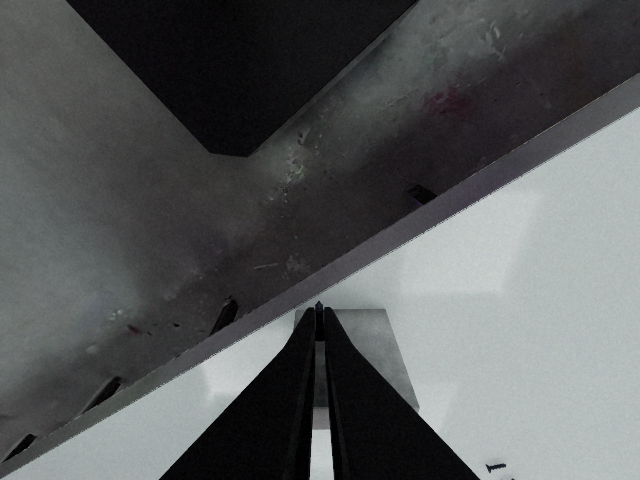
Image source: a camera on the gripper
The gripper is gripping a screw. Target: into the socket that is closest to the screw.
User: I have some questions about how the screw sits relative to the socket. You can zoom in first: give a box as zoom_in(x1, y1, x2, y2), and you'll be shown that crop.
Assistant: zoom_in(280, 250, 420, 390)
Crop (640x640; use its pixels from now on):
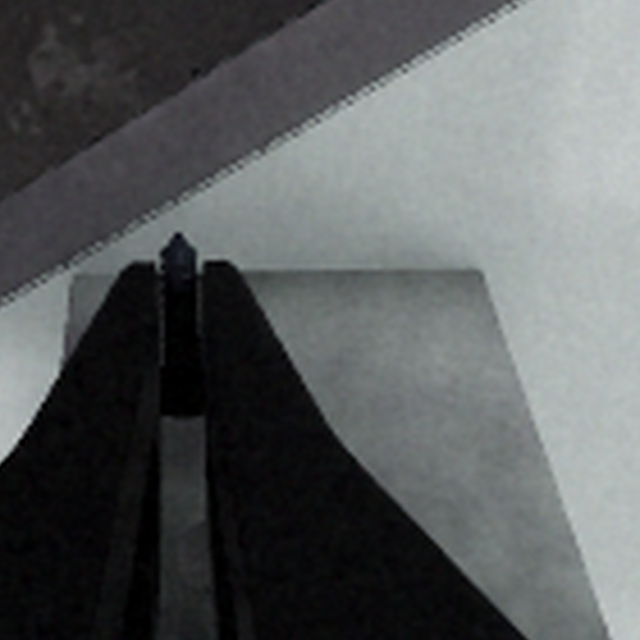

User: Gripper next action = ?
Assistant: Swing the screw's back end 6° towards the camera, pivoting on its leading end. Move the screw 2.9 mm right and 3.6 mm towards the camera. Then guide it straight in.
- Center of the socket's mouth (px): x=214, y=555
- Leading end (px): x=182, y=391
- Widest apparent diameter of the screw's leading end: 72 px
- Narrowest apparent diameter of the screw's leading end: 52 px
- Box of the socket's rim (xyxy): [174, 519, 253, 592]
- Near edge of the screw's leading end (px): x=182, y=419
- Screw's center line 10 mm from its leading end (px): x=180, y=309
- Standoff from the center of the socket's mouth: 19.7 mm
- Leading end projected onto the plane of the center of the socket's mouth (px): x=185, y=523
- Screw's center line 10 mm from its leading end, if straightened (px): x=181, y=316
